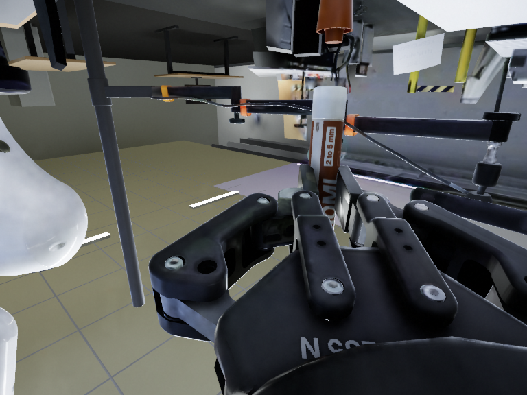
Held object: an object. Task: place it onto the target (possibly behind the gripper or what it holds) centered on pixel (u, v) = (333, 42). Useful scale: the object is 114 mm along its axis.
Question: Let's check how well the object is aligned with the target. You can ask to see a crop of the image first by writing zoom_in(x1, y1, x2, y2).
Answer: zoom_in(250, 10, 410, 170)
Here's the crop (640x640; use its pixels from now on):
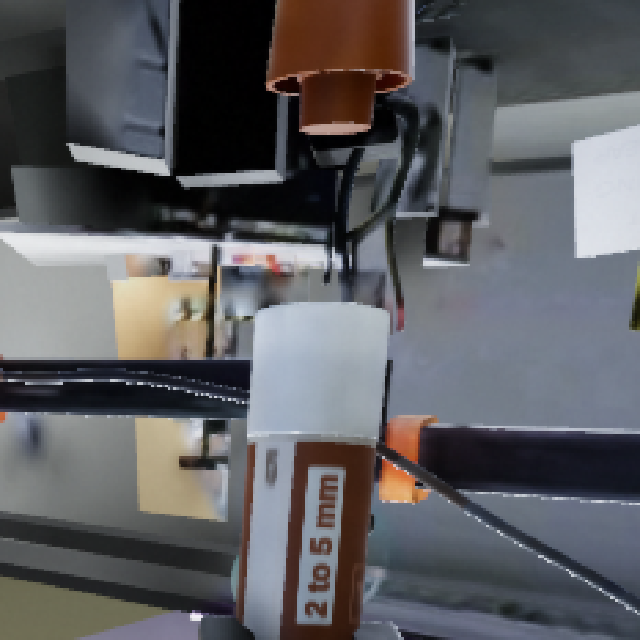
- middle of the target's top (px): [335, 128]

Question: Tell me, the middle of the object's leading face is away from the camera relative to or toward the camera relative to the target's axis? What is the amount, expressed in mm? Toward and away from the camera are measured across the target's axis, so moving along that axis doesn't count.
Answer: Hard to tell from this view: probably between 6.0 mm toward and 5.0 mm away. I'd look again from closer, or from another side.
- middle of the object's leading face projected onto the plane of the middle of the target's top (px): [335, 124]
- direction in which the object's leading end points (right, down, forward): [0.05, -0.98, -0.18]
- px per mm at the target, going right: 7.8
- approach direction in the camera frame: [0.00, -0.94, -0.34]
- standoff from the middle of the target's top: 23.0 mm

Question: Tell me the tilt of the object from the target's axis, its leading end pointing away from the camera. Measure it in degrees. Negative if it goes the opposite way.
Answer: 10

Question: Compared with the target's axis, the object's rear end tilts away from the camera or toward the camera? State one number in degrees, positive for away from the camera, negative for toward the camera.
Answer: -10
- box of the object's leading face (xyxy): [255, 301, 390, 326]
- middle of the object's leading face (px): [322, 314]
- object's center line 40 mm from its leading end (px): [297, 610]
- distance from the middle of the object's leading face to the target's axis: 4.0 mm
